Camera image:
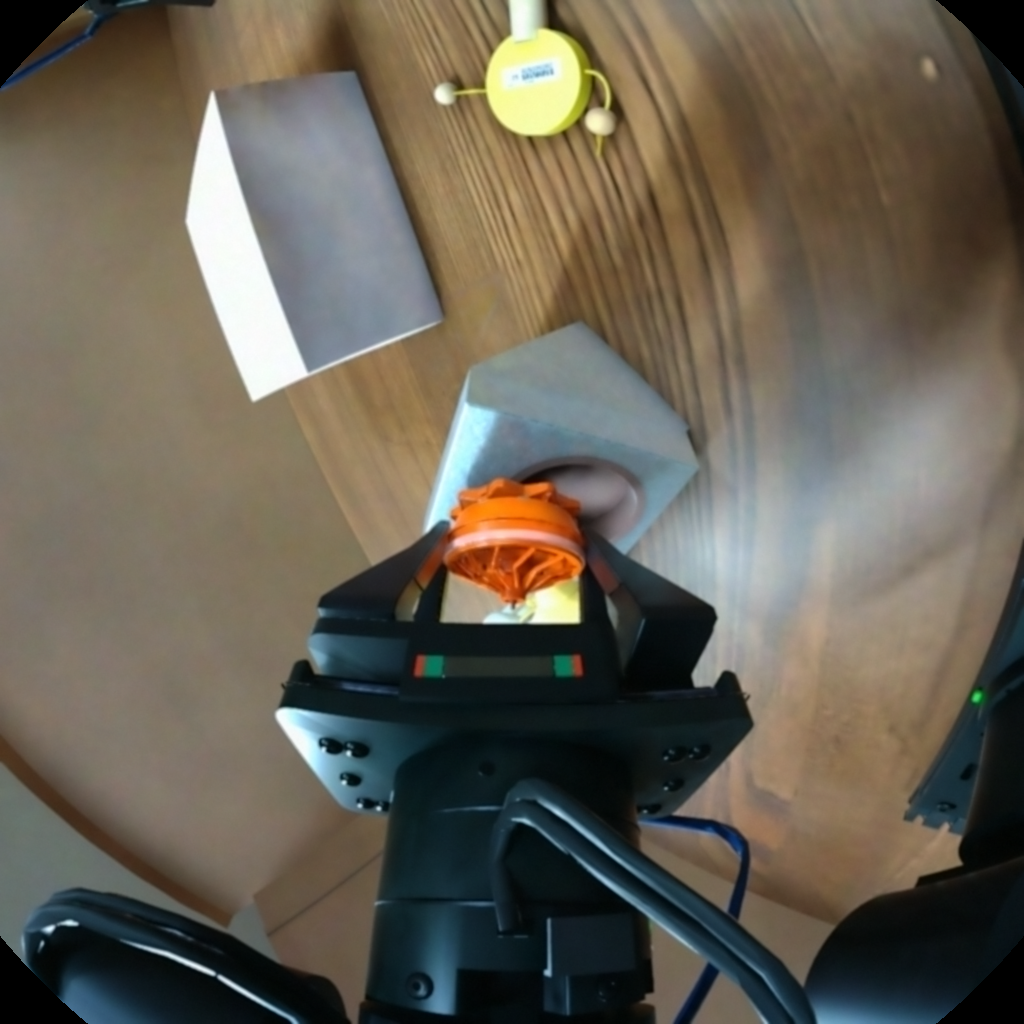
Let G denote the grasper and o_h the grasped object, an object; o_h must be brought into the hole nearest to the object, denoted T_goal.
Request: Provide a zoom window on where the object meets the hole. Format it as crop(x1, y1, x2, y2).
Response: crop(370, 320, 770, 720)
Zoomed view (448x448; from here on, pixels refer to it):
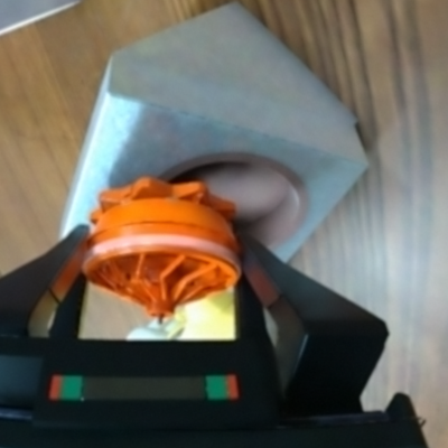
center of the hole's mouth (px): (224, 214)
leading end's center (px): (163, 213)
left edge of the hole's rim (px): (150, 219)
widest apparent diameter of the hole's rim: 149 px
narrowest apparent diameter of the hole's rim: 95 px
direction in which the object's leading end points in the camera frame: [0.03, -0.90, 0.44]
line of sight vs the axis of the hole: 51 degrees
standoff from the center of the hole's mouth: 8.2 mm
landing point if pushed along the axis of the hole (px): (163, 196)
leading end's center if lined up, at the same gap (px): (226, 232)
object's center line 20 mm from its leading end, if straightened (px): (163, 261)
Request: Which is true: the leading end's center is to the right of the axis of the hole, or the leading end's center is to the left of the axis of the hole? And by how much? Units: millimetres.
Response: 22.0 mm left
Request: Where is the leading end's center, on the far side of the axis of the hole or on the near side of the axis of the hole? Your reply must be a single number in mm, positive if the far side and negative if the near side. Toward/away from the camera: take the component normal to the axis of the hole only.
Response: -12.4
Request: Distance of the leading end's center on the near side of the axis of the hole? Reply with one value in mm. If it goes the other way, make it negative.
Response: +12.4
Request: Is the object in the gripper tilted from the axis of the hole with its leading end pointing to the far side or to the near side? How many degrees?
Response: 14 degrees to the near side
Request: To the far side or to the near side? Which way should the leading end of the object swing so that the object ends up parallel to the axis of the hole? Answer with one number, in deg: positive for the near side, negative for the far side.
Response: -14
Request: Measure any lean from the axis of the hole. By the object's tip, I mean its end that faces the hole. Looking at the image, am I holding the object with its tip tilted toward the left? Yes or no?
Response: No
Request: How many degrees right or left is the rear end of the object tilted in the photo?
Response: 3° left.
